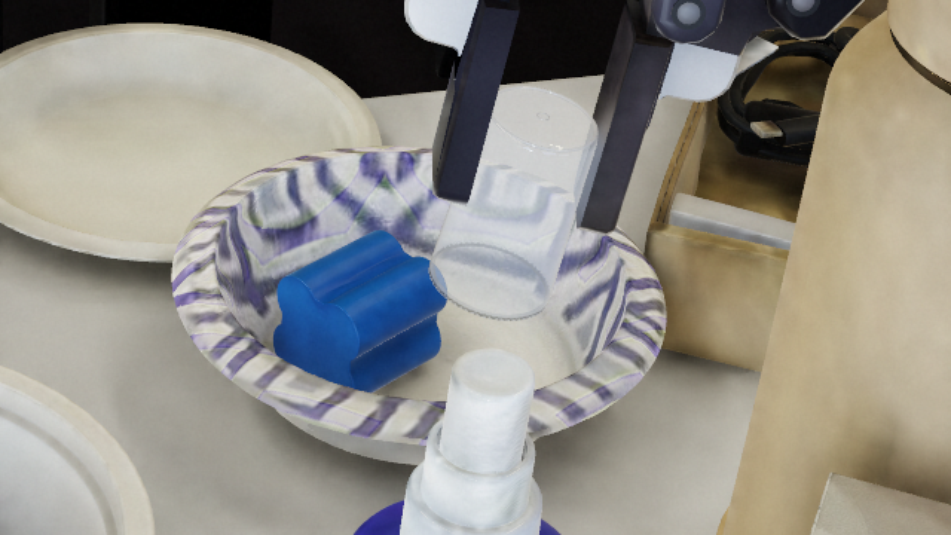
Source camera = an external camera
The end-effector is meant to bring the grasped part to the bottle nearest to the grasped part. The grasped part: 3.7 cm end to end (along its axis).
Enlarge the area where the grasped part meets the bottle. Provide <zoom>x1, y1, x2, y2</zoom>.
<zoom>230, 0, 730, 500</zoom>
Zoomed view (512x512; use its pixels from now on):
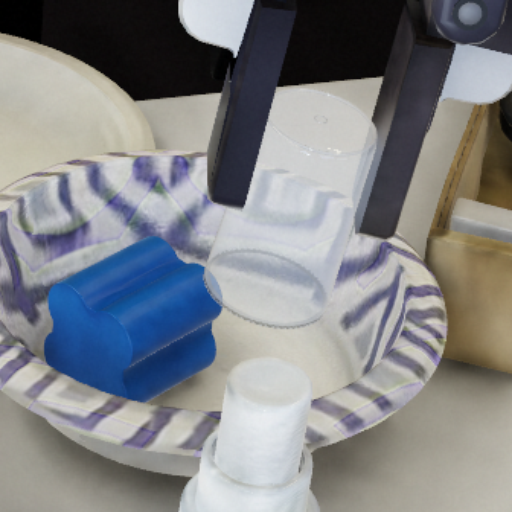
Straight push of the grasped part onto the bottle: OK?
Not yet. Tilt the grasped part's top 9° to the left, pivoting on its lower end. Shift the grasped part 3.1 mm to the right and 3.6 mm away from the viewer. Then guide it straight on.
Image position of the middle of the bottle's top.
(270, 381)
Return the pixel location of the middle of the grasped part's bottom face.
(265, 288)
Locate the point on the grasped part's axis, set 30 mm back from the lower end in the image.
(310, 152)
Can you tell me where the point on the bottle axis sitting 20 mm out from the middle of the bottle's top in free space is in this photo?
(282, 294)
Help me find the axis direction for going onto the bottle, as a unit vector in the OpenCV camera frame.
[-0.10, 0.81, 0.58]
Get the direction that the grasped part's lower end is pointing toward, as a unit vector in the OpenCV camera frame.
[-0.25, 0.79, 0.56]
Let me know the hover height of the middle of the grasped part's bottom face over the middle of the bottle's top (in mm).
23.3 mm
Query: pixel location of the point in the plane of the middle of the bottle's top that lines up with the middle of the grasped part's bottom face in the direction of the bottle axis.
(252, 390)
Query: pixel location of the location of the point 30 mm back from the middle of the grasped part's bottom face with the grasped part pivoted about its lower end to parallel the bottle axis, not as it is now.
(284, 147)
